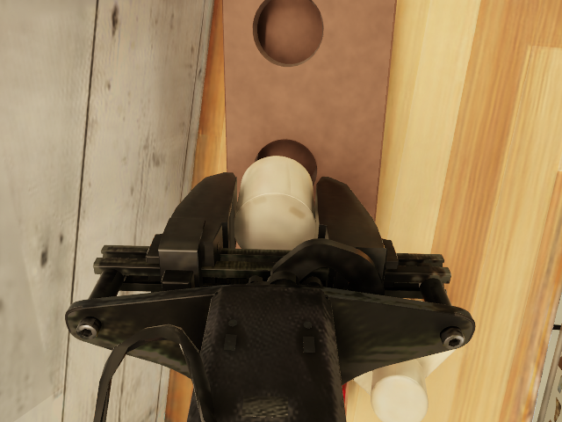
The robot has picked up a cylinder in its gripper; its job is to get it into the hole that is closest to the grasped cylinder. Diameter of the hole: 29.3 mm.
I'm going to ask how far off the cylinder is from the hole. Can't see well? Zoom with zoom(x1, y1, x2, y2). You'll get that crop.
zoom(180, 100, 330, 250)
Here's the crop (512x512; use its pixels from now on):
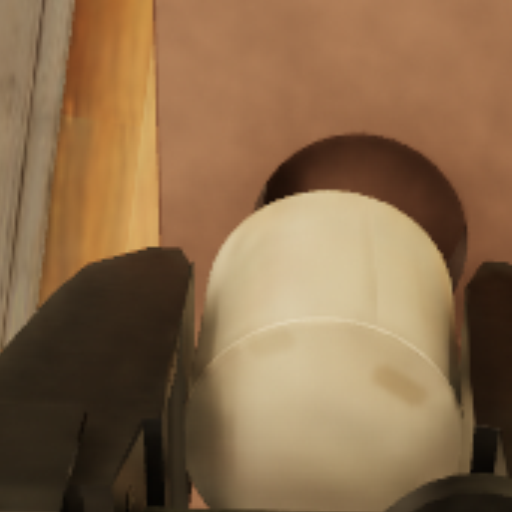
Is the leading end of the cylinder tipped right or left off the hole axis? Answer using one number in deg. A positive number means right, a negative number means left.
-4.2
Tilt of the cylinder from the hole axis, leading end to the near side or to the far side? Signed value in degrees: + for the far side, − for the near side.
-8.6
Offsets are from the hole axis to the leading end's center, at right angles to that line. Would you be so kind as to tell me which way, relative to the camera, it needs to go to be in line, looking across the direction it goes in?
Away from the camera
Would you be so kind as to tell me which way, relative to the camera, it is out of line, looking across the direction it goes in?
Toward the camera
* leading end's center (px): (329, 302)
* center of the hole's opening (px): (358, 242)
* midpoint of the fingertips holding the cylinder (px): (327, 335)
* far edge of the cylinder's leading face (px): (308, 405)
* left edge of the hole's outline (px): (251, 220)
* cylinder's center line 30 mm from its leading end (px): (323, 444)
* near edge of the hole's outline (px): (379, 136)
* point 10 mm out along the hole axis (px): (354, 264)
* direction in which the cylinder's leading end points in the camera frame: [0.01, -0.51, 0.86]
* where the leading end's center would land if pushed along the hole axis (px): (345, 228)
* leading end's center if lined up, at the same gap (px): (344, 318)
